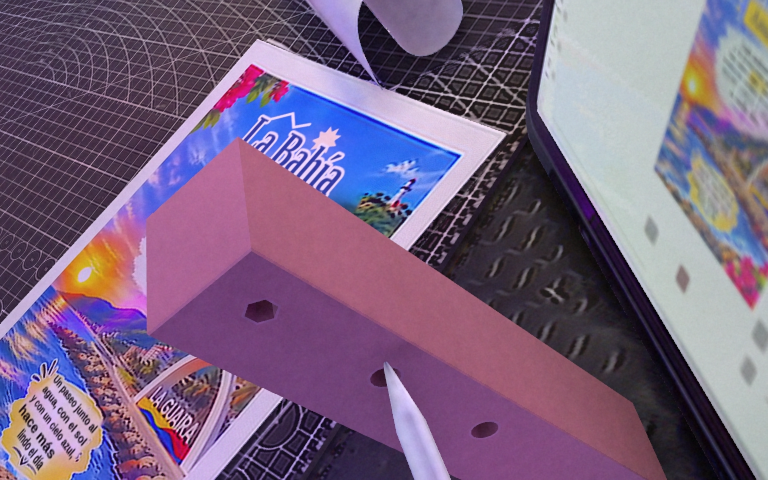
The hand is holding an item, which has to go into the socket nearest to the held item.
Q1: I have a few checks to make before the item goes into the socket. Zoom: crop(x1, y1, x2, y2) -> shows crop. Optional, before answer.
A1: crop(330, 260, 550, 480)
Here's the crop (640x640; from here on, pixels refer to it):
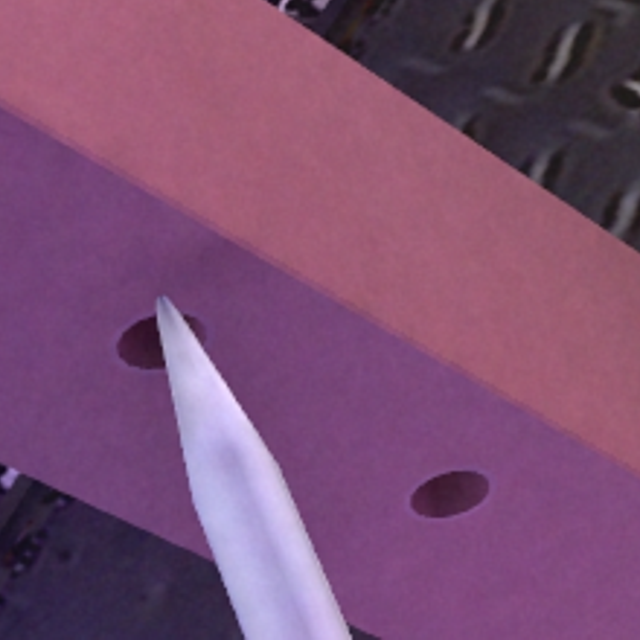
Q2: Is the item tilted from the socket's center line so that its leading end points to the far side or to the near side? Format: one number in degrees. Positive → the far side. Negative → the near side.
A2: +9
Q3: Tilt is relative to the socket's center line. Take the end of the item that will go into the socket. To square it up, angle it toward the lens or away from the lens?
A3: Toward the lens
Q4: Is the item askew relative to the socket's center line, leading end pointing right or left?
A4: left
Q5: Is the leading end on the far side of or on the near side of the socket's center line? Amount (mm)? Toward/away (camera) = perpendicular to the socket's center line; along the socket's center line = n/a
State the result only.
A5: near side, 9 mm
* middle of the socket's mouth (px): (161, 341)
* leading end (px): (161, 300)
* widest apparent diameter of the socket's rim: 91 px
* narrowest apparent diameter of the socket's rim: 53 px
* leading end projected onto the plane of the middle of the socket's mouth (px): (153, 267)
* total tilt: 11°
